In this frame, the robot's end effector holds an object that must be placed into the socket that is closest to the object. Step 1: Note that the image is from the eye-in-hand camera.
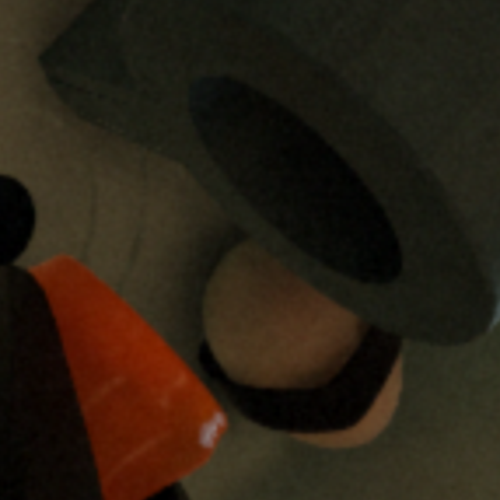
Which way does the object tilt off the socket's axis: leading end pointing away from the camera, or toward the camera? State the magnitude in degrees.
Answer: 3° toward
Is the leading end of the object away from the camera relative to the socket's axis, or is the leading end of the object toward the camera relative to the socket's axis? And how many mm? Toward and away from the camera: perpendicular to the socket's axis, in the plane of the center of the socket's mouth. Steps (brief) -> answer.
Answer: Leading end at [149, 334], socket at [291, 185]
Gap along the axis ≈ 25.2 mm
Pushed straight in, it lands at [287, 188]
Its miss has a component of 4.3 px away from the camera
Scale that way ≈ 2.78 px/mm
Offset = 4.3 / 2.78 = 1.5 mm
Answer: 1.5 mm away
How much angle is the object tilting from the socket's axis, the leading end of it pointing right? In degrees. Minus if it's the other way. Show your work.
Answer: Leading end at [149, 334]
10 mm back along its center line: [92, 391]
If it were straight, that would be at [94, 393]
The difference has a component of 3.1 px left
At about 8.11 px/mm, that's 3.1 / 8.11 = 0.4 mm
Its tail end leans asin(0.4 / 10) = 2° that way, so its leading end points right
Answer: 2
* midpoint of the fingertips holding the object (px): [35, 416]
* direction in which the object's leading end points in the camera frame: [0.71, -0.70, 0.00]
